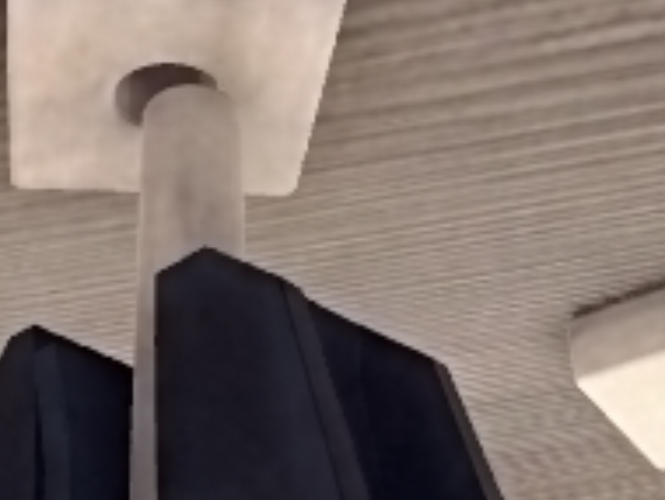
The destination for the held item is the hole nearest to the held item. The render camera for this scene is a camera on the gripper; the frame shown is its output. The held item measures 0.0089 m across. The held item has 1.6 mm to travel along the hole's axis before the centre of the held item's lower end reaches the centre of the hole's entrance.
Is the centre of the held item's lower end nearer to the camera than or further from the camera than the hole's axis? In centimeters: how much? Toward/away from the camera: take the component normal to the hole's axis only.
0.0 cm
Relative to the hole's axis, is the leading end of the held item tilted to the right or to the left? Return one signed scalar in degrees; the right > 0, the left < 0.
1
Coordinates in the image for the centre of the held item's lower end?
(191, 113)
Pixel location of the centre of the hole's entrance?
(168, 100)
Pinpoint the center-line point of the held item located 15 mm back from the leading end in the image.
(191, 246)
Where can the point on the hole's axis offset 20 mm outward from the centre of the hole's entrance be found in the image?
(168, 289)
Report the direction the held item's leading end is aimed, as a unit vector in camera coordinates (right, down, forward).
[0.03, -0.79, 0.61]
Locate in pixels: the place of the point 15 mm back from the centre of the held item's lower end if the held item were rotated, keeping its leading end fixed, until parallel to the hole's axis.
(193, 254)
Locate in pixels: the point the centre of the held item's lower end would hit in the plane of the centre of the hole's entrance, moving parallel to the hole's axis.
(191, 100)
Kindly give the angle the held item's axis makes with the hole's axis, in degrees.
5°
